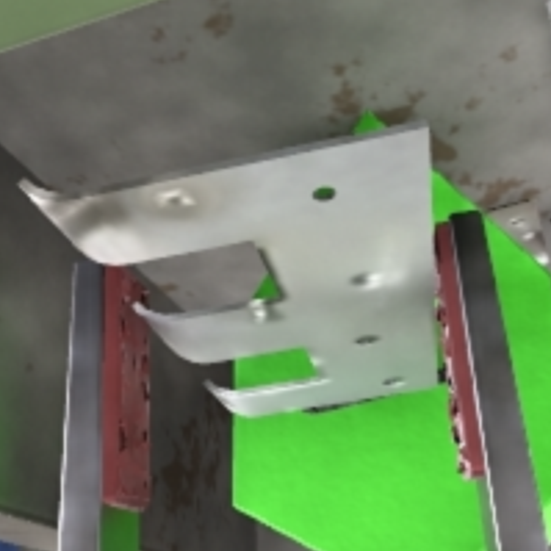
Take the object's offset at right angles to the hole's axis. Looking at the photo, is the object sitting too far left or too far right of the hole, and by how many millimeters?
Too far left, 10.9 mm
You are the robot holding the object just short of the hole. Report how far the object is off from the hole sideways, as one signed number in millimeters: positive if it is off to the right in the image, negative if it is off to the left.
-10.9 mm
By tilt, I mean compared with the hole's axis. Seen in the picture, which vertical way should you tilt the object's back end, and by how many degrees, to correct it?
Up, 1.9°
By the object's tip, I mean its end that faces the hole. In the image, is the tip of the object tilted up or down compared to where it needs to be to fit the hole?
up
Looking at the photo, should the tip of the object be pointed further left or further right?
It should be pointed further right.
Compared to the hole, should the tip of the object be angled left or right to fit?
Right.
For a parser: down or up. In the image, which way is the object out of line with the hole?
down
